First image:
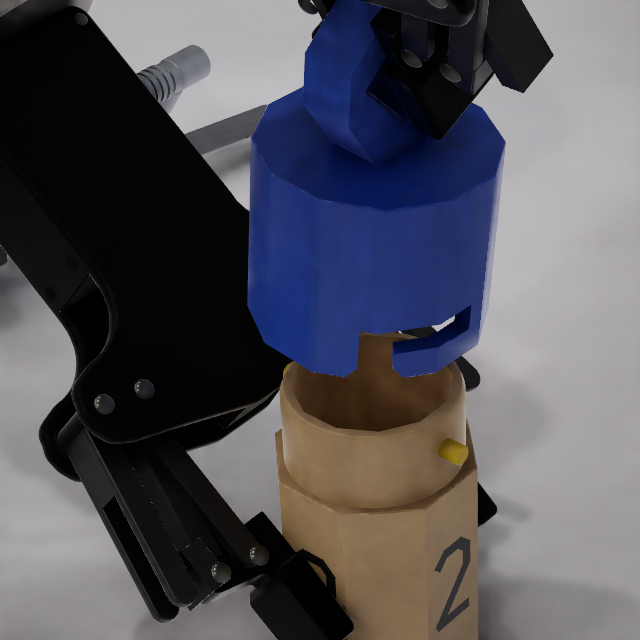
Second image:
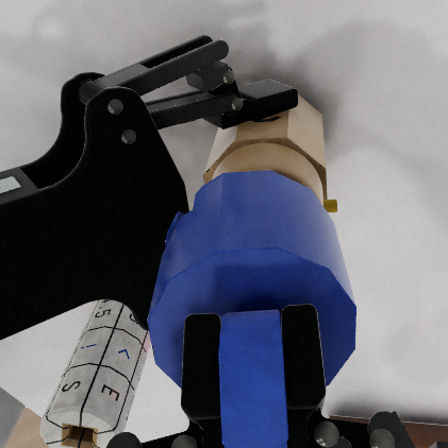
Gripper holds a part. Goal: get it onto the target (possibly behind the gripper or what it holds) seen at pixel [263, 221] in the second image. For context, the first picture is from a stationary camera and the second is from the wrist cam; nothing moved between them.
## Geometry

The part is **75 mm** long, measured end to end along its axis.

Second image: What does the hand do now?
Tilt the part's rear end 4° to the left and 3° further from the camera, pivoting on its leading end. Move the part 2.6 mm to the right and 1.7 mm further from the camera. Then push it straight on.
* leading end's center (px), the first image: (368, 307)
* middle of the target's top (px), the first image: (372, 381)
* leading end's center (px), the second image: (252, 245)
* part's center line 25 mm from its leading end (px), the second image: (253, 295)
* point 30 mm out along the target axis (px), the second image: (258, 278)
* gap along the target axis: 16.6 mm
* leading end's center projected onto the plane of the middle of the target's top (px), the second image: (256, 216)
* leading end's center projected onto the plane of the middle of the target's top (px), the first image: (370, 372)
